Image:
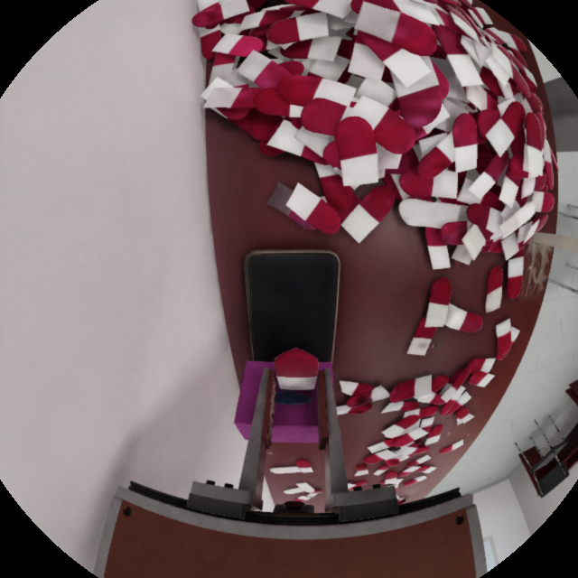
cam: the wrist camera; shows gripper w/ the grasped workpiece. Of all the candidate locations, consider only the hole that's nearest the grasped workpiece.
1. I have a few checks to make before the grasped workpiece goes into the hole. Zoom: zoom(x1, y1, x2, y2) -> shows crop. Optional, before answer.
zoom(240, 300, 360, 420)
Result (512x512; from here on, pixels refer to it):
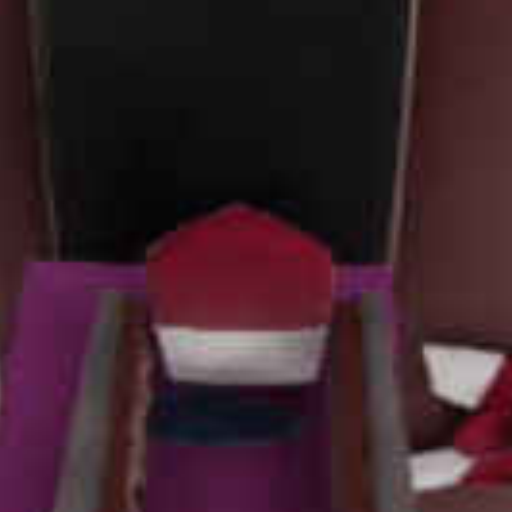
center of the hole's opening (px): (198, 413)
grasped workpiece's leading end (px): (242, 370)
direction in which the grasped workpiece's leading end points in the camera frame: [0.04, 0.68, 0.73]
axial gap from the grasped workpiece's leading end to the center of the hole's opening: 3.0 mm
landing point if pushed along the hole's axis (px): (243, 379)

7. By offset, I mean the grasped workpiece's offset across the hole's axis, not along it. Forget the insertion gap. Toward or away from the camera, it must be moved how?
Toward the camera

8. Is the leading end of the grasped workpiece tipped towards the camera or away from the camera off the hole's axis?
away

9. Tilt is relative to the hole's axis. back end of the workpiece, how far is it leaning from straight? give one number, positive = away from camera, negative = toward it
-11°

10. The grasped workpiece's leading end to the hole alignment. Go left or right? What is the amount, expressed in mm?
left, 7.6 mm

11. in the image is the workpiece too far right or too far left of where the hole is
too far right
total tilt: 11°
